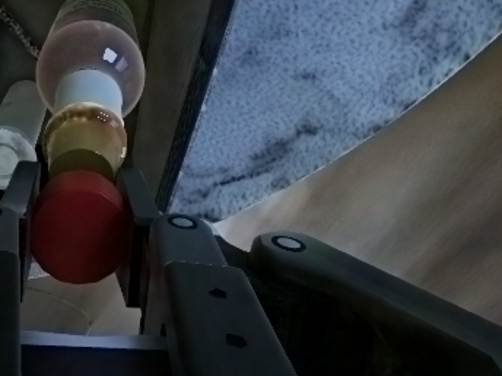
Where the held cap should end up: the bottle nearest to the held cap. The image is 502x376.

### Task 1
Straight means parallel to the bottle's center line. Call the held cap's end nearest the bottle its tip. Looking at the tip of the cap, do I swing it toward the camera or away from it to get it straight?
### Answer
Toward
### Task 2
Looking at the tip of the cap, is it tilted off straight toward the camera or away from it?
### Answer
Away
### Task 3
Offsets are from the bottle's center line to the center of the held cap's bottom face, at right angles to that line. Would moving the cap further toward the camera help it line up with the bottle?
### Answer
Yes
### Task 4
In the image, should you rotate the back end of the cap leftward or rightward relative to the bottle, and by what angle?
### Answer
Leftward, 2°
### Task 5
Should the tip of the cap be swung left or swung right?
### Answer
It should be swung right.
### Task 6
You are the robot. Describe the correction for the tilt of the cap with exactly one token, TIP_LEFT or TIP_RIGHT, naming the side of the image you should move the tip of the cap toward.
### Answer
TIP_RIGHT
